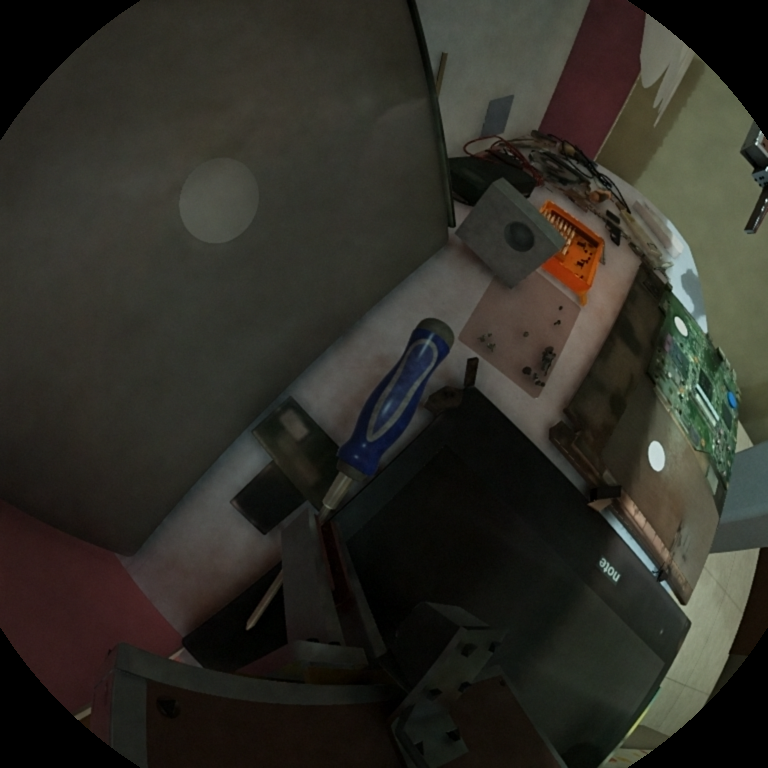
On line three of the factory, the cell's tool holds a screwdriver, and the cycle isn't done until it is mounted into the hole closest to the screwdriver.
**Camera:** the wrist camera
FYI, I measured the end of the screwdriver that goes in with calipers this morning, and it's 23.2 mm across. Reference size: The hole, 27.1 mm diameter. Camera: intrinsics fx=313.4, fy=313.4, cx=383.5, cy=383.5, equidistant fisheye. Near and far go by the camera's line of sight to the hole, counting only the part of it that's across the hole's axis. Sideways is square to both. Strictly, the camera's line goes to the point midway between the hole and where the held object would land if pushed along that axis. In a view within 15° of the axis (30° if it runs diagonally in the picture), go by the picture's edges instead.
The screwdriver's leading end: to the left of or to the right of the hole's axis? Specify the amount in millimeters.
right, 5.6 mm

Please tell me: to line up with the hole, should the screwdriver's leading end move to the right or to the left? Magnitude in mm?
left, 5.6 mm

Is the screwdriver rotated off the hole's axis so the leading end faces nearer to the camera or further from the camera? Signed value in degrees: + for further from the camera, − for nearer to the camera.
-5.7

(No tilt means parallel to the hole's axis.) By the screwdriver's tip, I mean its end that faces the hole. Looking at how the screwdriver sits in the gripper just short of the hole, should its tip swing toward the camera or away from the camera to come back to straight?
Its tip should swing 5.7° away from the camera.

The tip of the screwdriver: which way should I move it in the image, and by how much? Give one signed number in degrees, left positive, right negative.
-11.5°

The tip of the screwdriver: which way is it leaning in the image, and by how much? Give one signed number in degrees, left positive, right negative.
11.5°
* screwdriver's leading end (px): (440, 325)
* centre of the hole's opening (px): (518, 236)
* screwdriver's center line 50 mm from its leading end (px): (394, 400)
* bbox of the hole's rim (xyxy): [503, 221, 534, 251]
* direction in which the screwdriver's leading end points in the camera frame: [0.52, -0.81, 0.26]
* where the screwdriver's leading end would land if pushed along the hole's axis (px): (524, 241)
